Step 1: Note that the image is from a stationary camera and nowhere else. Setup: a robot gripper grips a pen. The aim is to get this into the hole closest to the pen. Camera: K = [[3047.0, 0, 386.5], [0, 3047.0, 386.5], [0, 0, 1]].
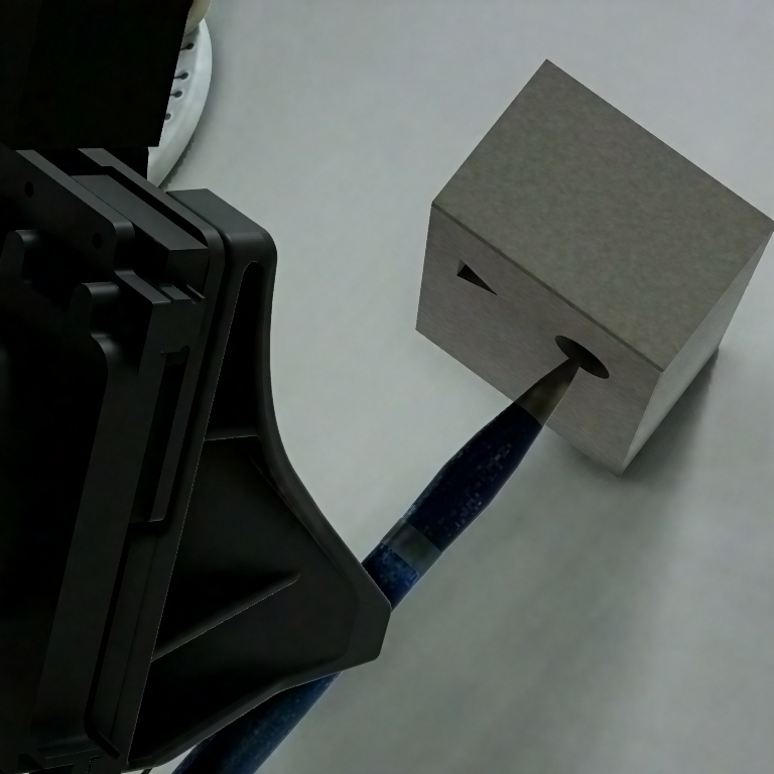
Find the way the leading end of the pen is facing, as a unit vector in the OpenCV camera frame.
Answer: [0.66, -0.74, 0.12]

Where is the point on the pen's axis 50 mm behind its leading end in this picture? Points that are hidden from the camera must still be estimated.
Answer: (404, 555)

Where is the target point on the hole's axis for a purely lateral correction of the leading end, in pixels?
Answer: (581, 357)

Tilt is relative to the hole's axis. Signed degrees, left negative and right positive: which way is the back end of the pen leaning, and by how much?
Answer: -4°

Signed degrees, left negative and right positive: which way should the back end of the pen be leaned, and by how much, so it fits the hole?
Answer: +4°

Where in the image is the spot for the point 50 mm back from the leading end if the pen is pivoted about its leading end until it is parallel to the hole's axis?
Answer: (419, 563)

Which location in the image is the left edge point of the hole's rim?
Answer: (555, 336)

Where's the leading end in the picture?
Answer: (576, 360)

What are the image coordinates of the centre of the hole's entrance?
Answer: (581, 357)

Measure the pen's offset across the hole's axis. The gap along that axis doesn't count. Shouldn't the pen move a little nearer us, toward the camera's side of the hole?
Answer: Yes

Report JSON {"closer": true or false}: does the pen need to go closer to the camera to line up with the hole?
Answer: {"closer": true}

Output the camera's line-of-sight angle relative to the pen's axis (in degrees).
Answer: 80°

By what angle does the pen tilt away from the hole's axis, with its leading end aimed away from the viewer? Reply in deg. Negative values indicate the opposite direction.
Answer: -6

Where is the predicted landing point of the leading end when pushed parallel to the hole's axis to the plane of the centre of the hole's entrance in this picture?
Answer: (576, 360)

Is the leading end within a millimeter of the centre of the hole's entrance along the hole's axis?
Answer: Yes
